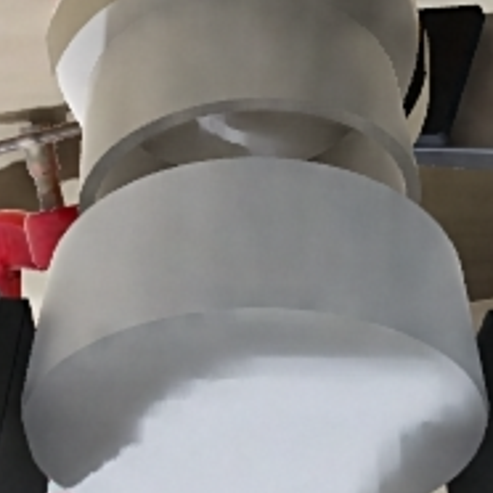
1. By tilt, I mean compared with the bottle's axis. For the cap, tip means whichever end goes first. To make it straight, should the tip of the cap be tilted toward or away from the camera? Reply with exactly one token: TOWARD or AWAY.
TOWARD
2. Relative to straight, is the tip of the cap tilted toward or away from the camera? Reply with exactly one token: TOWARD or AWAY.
AWAY
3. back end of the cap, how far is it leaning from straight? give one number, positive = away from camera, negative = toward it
-7.0°
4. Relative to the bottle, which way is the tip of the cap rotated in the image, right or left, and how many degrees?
Right, 4.4 degrees
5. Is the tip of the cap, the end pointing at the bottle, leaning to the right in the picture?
Yes
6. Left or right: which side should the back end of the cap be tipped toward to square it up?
Right
